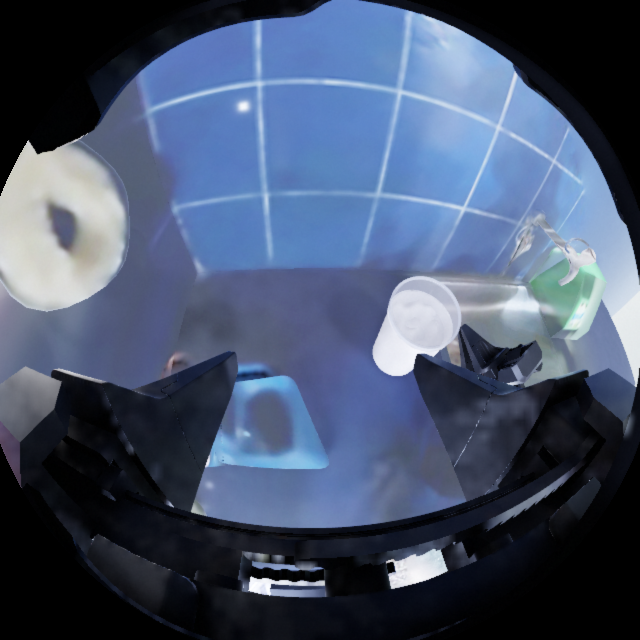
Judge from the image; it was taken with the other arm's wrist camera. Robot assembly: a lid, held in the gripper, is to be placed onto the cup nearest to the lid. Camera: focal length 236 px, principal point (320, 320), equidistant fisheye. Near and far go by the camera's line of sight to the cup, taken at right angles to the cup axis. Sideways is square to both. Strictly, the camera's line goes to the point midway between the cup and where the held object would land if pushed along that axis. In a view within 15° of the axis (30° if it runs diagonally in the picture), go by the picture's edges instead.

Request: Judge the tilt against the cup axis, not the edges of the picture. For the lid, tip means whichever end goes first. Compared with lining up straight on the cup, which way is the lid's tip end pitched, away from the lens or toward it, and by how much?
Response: Away from the lens, 13°

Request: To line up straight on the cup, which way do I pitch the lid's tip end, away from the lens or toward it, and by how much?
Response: Toward the lens, 13°

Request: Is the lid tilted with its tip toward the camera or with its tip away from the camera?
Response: It's tilted 13° with its tip away from the camera.
